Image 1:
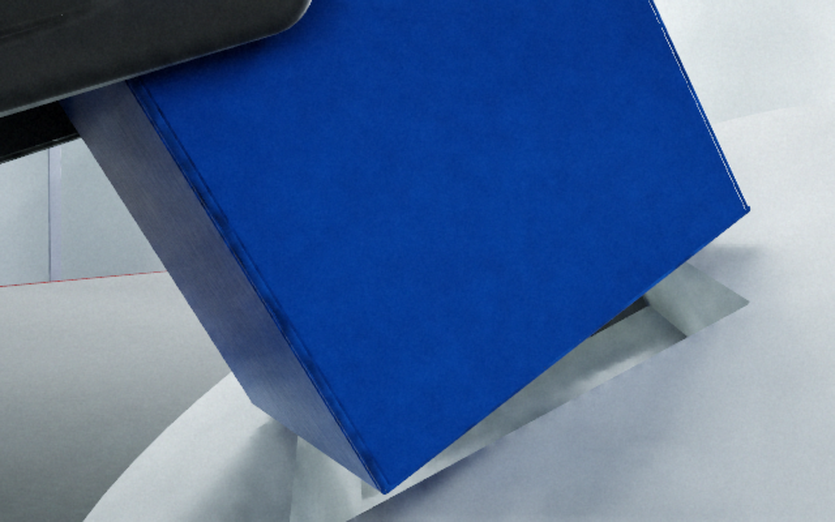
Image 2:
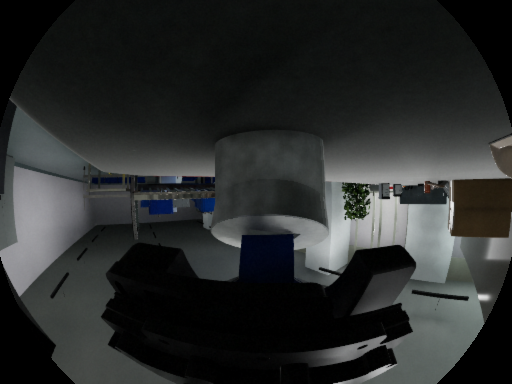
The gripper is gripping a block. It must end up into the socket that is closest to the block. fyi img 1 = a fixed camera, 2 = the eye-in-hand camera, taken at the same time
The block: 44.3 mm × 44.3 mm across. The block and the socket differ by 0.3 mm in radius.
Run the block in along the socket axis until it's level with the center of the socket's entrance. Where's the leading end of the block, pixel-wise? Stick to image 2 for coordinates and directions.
(270, 239)

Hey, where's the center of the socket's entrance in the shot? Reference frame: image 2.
(269, 238)

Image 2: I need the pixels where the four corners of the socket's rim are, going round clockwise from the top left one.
(250, 228), (301, 233), (284, 246), (243, 242)

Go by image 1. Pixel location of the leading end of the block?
(470, 319)

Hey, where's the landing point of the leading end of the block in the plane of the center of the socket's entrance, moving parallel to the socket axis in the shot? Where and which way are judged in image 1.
(481, 339)

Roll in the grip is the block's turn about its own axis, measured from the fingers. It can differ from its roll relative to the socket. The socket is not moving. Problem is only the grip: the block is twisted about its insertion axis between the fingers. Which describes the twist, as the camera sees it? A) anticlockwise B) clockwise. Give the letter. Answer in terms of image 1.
A

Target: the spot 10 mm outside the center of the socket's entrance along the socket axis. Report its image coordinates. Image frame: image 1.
(434, 267)

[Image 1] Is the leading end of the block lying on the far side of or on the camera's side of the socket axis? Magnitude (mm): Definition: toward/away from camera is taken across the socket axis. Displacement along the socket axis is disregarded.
Far side, 0.9 mm

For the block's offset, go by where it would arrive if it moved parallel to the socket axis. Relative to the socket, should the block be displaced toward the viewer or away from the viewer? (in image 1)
Toward the viewer

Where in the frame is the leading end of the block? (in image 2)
(270, 241)

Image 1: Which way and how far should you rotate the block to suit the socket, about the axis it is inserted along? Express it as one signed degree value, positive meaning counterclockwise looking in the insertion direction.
-22.0°

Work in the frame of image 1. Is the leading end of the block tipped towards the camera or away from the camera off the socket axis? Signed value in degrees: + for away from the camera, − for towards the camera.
-0.6

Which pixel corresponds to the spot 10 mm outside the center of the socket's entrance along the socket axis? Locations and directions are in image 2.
(269, 248)

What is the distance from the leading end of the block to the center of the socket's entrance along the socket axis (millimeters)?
2.6 mm

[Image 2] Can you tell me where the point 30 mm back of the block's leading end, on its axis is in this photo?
(269, 273)

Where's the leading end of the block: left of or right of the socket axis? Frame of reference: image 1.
Right

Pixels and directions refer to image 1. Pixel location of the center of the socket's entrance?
(477, 345)

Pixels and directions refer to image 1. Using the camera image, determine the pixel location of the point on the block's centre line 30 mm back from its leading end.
(332, 73)
